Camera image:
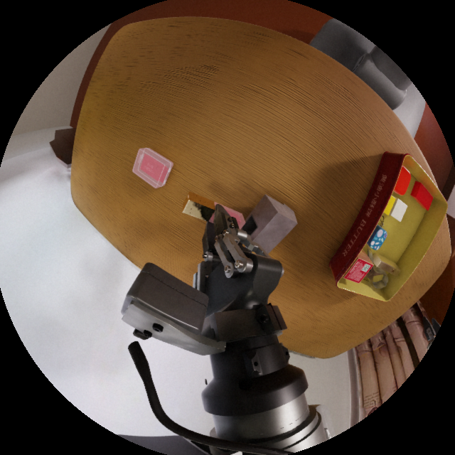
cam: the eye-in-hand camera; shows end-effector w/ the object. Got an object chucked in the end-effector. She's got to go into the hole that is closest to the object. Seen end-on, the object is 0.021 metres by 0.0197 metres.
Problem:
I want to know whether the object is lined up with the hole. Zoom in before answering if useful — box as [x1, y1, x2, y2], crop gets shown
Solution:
[170, 160, 270, 260]
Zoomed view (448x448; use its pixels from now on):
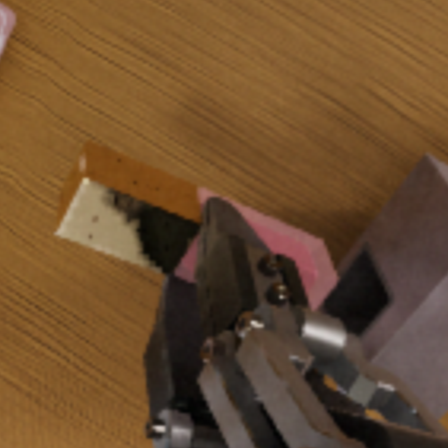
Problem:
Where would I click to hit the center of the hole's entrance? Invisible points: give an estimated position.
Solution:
(354, 300)
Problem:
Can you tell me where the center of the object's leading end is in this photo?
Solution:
(314, 282)
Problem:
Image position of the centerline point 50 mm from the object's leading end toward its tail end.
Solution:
(171, 225)
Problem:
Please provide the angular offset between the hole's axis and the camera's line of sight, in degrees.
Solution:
55.6°
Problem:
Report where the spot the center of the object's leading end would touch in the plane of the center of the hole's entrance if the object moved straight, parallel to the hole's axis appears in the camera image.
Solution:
(337, 291)
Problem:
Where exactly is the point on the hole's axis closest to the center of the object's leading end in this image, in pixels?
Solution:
(330, 291)
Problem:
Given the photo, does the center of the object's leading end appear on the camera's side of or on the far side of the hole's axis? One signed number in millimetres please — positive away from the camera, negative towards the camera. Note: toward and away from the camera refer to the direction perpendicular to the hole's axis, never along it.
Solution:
10
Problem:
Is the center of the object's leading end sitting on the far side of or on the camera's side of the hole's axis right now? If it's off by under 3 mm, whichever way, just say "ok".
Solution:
Far side
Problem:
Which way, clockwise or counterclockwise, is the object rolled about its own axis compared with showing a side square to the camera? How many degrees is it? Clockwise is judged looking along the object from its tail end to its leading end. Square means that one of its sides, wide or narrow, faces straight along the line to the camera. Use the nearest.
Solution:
Clockwise, 30.1°
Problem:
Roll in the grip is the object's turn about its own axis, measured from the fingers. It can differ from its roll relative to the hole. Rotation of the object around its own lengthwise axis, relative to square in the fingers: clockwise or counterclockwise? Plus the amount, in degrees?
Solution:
Counterclockwise, 0.3°
